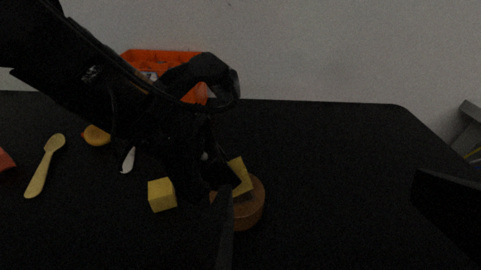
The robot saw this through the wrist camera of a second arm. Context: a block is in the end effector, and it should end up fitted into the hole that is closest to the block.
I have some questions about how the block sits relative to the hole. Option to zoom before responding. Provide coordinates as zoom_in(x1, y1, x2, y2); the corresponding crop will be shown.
zoom_in(190, 130, 290, 230)
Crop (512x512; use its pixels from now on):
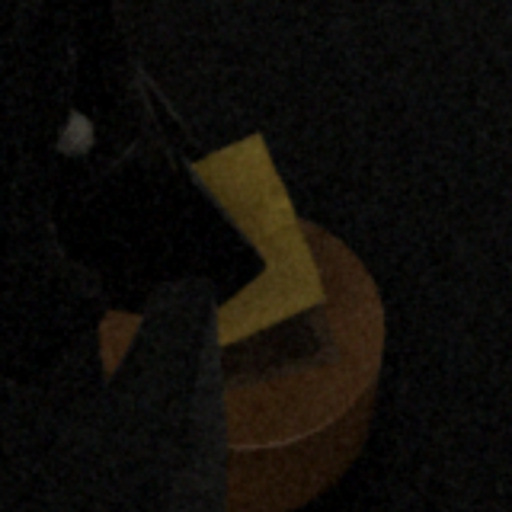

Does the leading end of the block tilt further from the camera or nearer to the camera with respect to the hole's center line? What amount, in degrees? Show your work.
Leading end at (247, 281)
10 mm back along its center line: (238, 258)
If it were straight, that would be at (247, 257)
The difference has a component of 0.0 px further from the camera
At about 3.0 px/mm, that's 0.0 / 3.0 = 0.0 mm
Its top leans asin(0.0 / 10) = 0° that way
=> 0°

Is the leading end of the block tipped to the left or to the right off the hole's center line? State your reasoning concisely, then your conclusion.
Leading end at (247, 281)
10 mm back along its center line: (238, 258)
If it were straight, that would be at (247, 257)
The difference has a component of 9.3 px to the left
At about 3.75 px/mm, that's 9.3 / 3.75 = 2.5 mm
Its top leans asin(2.5 / 10) = 14° that way, so its leading end points to the right
=> Right

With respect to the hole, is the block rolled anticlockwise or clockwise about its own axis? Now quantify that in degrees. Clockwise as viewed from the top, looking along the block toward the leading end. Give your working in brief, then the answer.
Across its leading end, its midline runs from (188, 307) to (304, 255)
Matched to the hole, that would run from (188, 305) to (305, 257)
So it's rolled about 2° anticlockwise
=> Anticlockwise, 2°
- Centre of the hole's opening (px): (242, 314)
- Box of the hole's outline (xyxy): [163, 250, 326, 386]
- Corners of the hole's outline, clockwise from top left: (163, 279), (283, 250), (326, 350), (195, 386)
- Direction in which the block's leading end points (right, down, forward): [0.23, 0.76, 0.61]
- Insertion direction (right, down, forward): [-0.02, 0.78, 0.62]
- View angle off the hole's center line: 36°
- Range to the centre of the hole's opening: 30.6 cm
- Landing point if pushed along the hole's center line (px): (246, 320)
